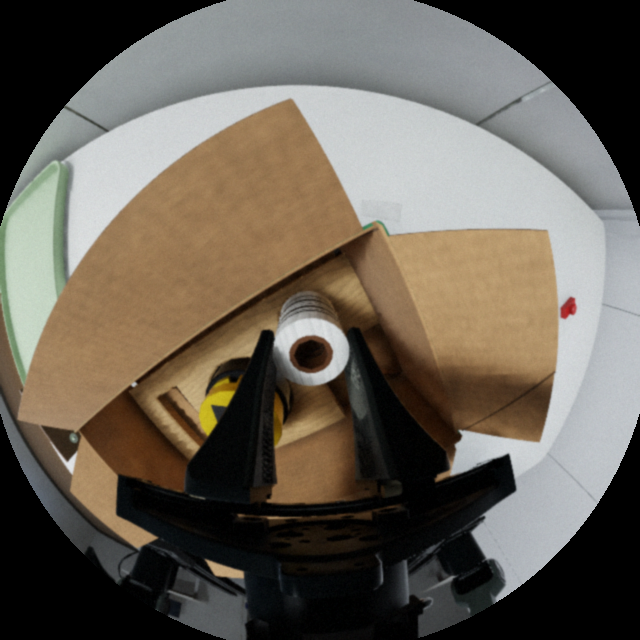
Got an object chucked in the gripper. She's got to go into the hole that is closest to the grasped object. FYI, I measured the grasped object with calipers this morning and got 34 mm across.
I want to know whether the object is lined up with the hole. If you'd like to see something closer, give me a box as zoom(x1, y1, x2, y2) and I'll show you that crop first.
zoom(250, 230, 380, 360)
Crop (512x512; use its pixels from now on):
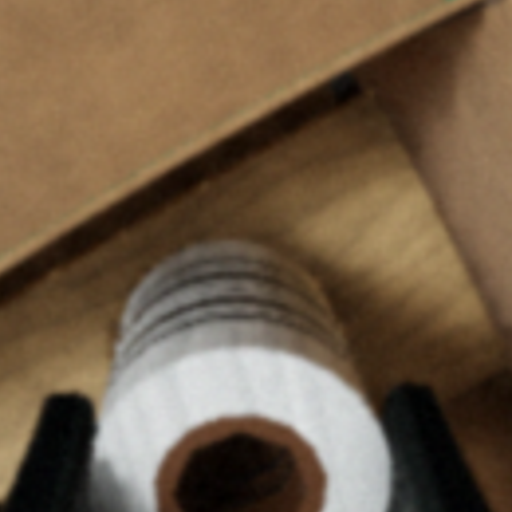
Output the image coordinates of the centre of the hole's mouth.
(225, 358)
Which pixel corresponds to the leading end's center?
(228, 345)
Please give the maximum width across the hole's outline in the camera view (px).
232 px
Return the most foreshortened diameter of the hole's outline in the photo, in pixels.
221 px
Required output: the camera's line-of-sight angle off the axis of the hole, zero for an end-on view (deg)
15°
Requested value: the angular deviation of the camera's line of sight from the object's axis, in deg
21°
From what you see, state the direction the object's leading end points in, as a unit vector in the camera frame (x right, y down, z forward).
[-0.08, -0.36, 0.93]
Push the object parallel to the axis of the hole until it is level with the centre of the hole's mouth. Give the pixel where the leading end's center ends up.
(226, 332)
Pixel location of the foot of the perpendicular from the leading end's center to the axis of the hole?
(227, 372)
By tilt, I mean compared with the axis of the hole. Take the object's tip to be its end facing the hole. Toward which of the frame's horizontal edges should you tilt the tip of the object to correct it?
Toward the bottom edge
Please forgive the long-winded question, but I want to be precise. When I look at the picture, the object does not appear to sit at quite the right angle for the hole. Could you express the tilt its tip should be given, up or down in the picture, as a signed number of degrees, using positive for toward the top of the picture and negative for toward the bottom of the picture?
-7°
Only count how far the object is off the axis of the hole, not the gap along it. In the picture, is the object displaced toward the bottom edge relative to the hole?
No
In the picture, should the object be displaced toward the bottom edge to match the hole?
Yes
